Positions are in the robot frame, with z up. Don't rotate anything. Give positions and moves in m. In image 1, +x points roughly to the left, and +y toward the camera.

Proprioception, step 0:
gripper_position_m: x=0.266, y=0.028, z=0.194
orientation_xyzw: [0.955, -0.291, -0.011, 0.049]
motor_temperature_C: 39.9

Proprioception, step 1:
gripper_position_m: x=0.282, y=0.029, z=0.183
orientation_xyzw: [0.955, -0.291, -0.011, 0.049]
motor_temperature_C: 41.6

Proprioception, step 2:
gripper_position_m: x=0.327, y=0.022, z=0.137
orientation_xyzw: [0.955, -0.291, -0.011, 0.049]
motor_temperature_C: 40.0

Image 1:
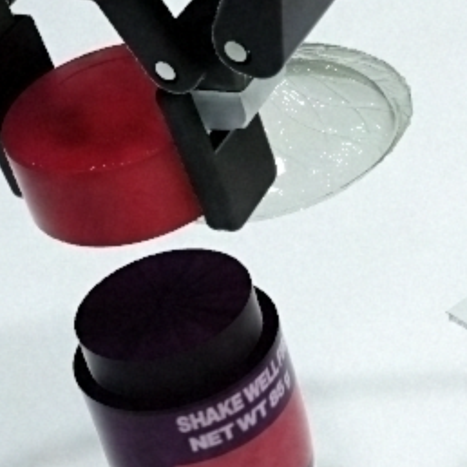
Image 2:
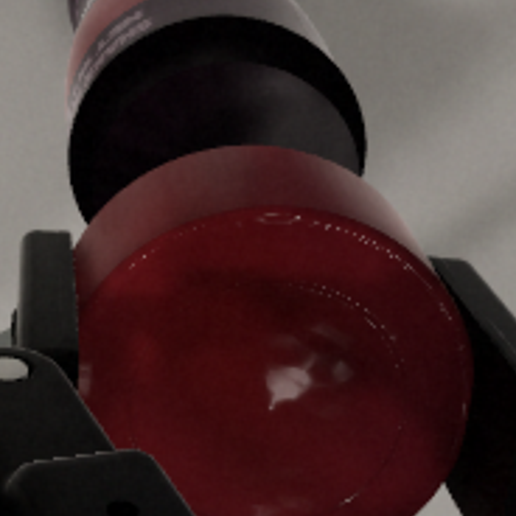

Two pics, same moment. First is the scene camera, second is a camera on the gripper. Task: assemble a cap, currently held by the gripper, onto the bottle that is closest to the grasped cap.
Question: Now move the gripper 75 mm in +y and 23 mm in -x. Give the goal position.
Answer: x=0.304, y=0.097, z=0.137
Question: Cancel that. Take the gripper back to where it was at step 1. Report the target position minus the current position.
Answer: x=-0.045, y=0.007, z=0.046
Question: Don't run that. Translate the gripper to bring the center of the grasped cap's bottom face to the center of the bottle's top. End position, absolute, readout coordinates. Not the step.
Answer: x=0.331, y=0.024, z=0.104
